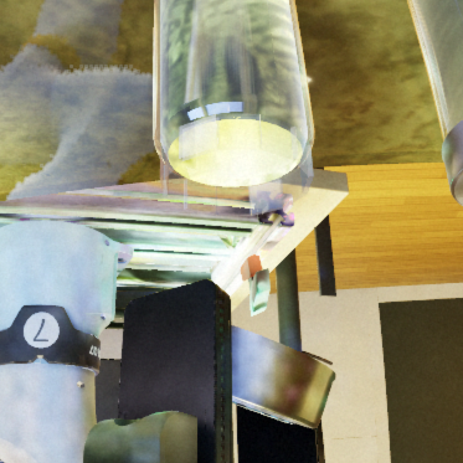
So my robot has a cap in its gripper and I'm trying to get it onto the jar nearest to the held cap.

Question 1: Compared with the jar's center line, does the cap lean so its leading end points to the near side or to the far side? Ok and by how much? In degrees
near side, 4°

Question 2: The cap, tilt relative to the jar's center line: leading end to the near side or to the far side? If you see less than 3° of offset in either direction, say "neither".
near side

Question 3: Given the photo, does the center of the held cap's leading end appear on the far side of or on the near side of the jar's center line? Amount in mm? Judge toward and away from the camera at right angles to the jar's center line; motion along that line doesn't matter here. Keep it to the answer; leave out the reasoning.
near side, 1.7 mm

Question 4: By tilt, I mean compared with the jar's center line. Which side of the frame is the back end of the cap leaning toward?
Left

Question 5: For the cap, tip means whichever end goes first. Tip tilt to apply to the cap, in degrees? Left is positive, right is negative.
+22°

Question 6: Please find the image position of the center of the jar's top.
(236, 185)

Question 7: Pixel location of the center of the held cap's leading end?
(242, 343)

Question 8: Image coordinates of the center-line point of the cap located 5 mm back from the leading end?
(235, 364)

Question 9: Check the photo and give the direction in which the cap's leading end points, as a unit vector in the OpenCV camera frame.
[0.34, -0.93, 0.15]

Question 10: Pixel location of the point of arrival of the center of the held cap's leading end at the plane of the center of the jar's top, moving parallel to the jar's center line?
(236, 182)
